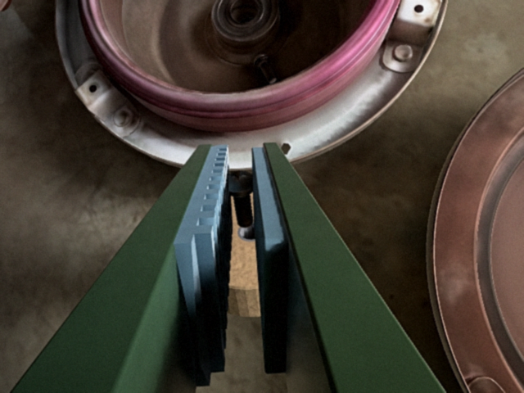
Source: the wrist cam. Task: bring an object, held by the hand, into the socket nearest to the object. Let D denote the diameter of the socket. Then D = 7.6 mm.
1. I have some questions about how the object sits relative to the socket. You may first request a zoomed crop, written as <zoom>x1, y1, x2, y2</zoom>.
<zoom>140, 140, 300, 300</zoom>
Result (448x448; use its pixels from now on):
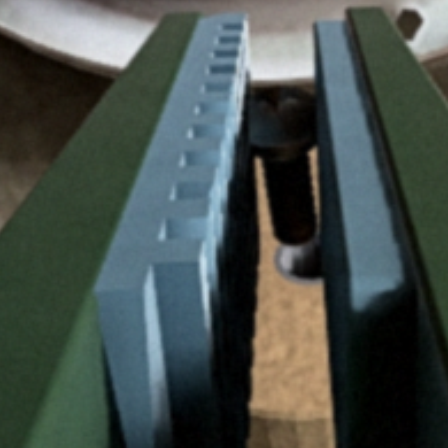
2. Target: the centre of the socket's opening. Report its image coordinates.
[313, 256]
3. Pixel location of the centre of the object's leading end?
[296, 232]
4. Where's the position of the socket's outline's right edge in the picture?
[346, 251]
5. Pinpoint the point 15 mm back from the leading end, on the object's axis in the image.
[277, 108]
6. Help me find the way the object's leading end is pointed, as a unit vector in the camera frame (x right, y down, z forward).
[0.08, 0.80, 0.60]
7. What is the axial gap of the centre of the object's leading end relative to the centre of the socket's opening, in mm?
11 mm
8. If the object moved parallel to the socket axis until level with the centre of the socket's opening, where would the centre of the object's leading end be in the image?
[306, 308]
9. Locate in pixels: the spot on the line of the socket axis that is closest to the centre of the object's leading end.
[305, 181]
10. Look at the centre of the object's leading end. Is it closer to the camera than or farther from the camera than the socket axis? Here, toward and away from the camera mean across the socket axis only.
Closer
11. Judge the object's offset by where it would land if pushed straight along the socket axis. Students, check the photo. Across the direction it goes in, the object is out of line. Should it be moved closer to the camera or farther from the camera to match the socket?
Farther
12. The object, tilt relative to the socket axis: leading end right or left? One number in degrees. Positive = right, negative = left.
1
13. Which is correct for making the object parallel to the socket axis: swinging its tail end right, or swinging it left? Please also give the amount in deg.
Right, 1°
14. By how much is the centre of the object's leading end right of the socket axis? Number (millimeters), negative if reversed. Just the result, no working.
-2
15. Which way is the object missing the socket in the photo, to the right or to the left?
It's missing it to the left.
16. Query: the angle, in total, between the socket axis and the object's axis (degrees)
1°
